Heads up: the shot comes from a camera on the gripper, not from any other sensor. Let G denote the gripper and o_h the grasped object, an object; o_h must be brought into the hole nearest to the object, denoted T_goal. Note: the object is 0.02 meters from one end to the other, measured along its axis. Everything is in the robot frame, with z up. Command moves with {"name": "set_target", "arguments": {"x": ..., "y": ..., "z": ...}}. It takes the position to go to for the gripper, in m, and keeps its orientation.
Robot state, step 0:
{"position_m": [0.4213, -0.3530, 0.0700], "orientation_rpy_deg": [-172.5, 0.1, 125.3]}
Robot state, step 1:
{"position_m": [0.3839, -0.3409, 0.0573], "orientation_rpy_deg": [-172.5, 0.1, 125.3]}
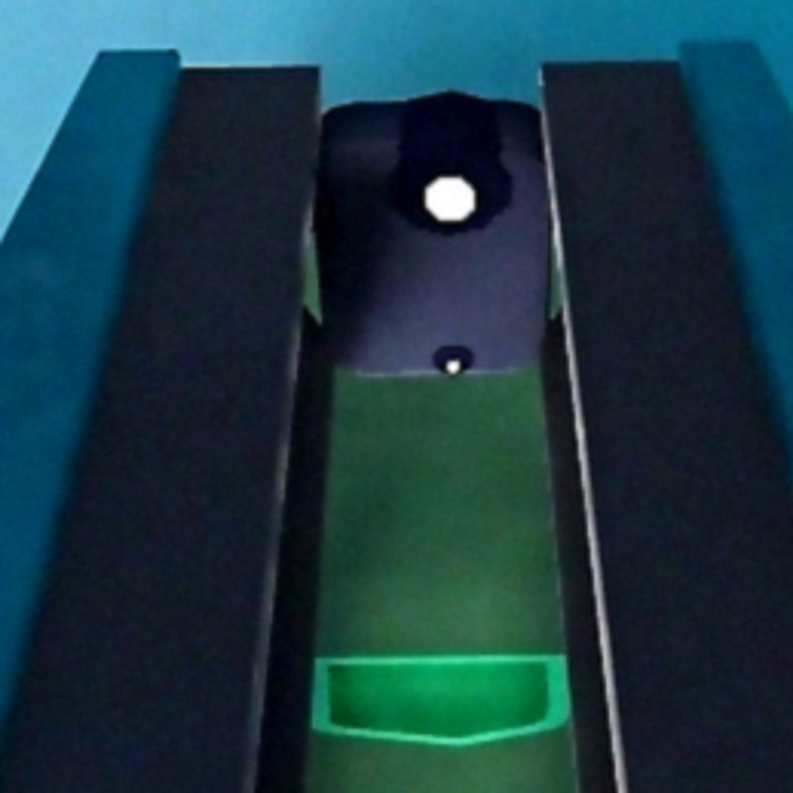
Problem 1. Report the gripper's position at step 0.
[0.4213, -0.3530, 0.0700]
